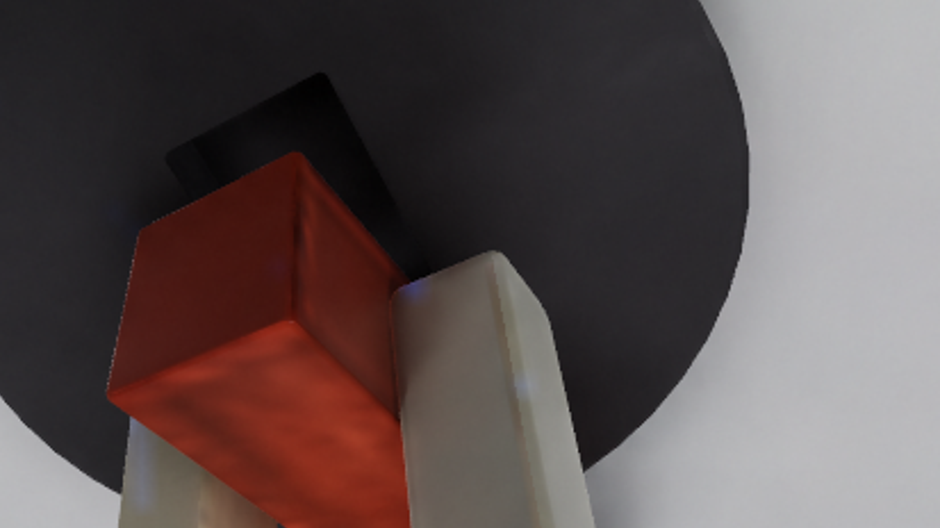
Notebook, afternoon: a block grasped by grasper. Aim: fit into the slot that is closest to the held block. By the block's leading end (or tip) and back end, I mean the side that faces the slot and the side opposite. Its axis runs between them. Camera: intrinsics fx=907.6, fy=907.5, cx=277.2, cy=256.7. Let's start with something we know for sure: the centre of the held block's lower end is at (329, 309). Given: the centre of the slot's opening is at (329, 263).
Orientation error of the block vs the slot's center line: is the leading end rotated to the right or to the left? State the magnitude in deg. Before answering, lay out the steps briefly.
Leading end at (329, 309)
20 mm back along its center line: (329, 418)
If it were straight, that would be at (332, 388)
The difference has a component of 3.9 px to the left
At about 7.2 px/mm, that's 3.9 / 7.2 = 0.5 mm
Its back end leans asin(0.5 / 20) = 1° that way, so its leading end points to the right
Final answer: 1° right
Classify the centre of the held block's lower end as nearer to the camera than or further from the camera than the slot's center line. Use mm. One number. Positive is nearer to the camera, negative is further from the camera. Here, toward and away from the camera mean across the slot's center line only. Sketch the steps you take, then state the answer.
Leading end at (329, 309), slot at (329, 263)
Gap along the axis ≈ 14.1 mm
Pushed straight in, it lands at (328, 264)
Its miss has a component of 0.3 px further from the camera
Scale that way ≈ 5.1 px/mm
Offset = 0.3 / 5.1 = 0.1 mm
Final answer: -0.1
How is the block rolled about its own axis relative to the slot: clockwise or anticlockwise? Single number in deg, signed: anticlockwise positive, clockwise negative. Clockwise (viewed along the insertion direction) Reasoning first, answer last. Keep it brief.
Across its leading end, its midline runs from (256, 338) to (409, 277)
Matched to the slot, that would run from (251, 334) to (413, 282)
So it's rolled about 5° anticlockwise
Final answer: 5
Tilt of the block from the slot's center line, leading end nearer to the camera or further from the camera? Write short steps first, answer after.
Leading end at (329, 309)
20 mm back along its center line: (329, 418)
If it were straight, that would be at (332, 388)
The difference has a component of 33.3 px further from the camera
At about 5.67 px/mm, that's 33.3 / 5.67 = 5.9 mm
Its back end leans asin(5.9 / 20) = 17° that way, so its leading end points nearer to the camera
Final answer: nearer
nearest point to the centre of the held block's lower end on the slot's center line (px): (331, 308)
